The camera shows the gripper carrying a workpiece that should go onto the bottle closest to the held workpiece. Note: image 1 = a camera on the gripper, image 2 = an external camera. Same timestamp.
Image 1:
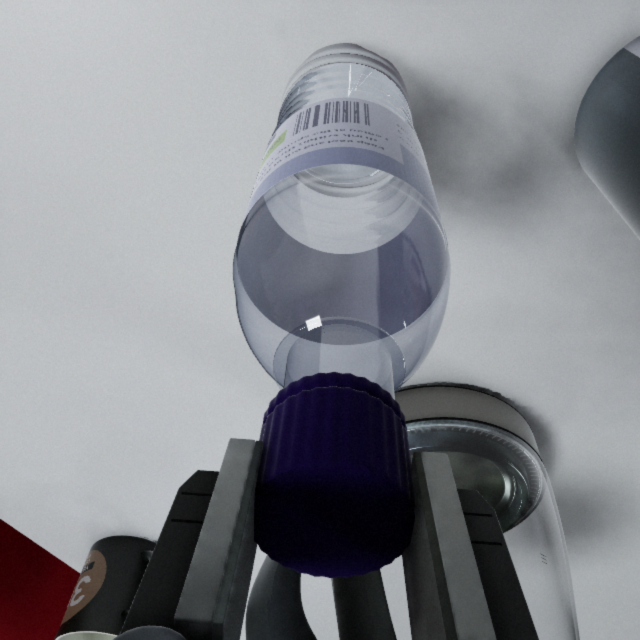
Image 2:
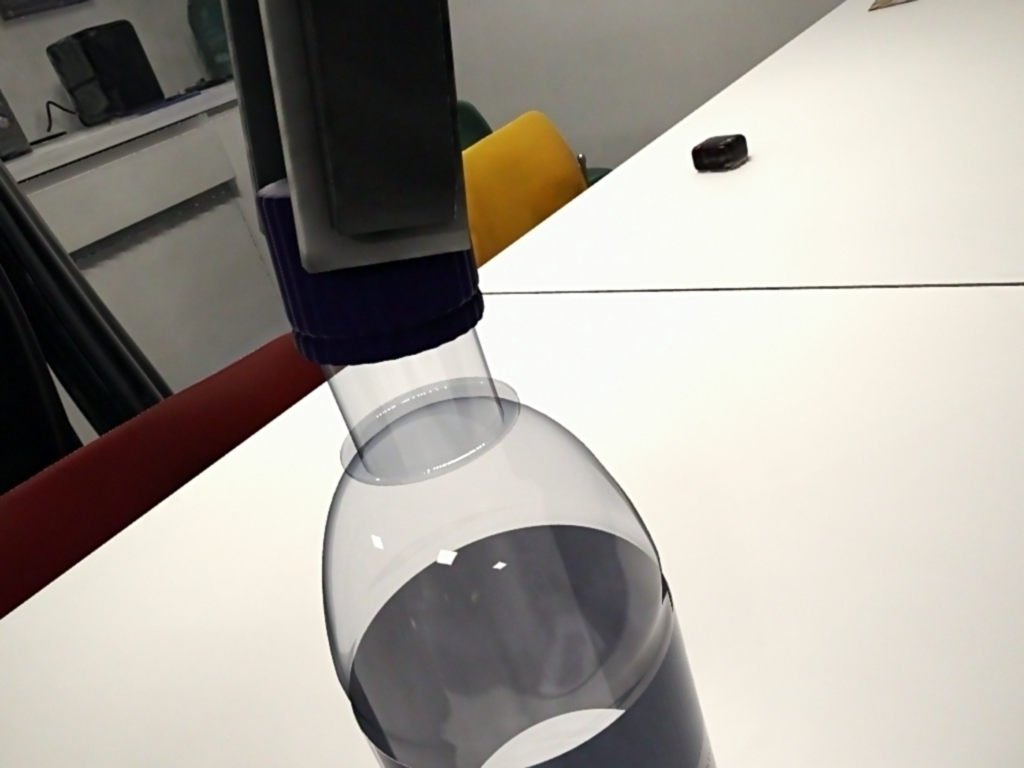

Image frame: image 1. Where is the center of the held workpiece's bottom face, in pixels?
x=334, y=428
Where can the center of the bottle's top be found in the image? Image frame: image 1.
x=338, y=372
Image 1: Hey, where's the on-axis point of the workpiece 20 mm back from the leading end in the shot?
x=331, y=503
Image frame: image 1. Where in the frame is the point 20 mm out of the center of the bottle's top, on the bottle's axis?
x=337, y=439
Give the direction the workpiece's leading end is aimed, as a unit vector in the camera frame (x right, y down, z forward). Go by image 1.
[0.04, -0.51, 0.86]
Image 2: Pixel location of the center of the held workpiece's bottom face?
x=392, y=330
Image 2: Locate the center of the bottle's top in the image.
x=428, y=423
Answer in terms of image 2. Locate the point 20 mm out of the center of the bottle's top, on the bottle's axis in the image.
x=386, y=314
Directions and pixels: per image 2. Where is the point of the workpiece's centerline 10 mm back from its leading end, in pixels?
x=377, y=269
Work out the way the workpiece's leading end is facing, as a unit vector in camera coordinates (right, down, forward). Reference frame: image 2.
[0.17, 0.91, 0.38]
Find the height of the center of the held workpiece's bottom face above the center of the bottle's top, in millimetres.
17.1 mm
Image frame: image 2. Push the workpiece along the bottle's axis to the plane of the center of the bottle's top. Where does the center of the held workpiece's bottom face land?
x=427, y=421
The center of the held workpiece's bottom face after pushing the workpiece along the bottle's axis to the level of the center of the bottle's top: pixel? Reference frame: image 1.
x=335, y=372
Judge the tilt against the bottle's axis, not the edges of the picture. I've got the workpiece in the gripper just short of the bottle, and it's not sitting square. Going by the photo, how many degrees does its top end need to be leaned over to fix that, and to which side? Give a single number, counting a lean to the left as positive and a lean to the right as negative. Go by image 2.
7.3°
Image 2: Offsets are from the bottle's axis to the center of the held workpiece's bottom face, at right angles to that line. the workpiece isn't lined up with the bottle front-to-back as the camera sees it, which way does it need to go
forward, toward the camera
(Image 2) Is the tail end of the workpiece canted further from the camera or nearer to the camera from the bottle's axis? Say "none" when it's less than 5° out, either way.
none
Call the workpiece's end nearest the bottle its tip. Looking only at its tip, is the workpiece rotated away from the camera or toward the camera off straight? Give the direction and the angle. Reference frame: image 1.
Away from the camera, 7.5°
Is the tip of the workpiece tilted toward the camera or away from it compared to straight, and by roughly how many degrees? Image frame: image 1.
Away from the camera, 7.5°
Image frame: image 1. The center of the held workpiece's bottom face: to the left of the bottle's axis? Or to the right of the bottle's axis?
left
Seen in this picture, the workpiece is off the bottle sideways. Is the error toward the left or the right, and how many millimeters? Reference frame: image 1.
Toward the left, 0.7 mm
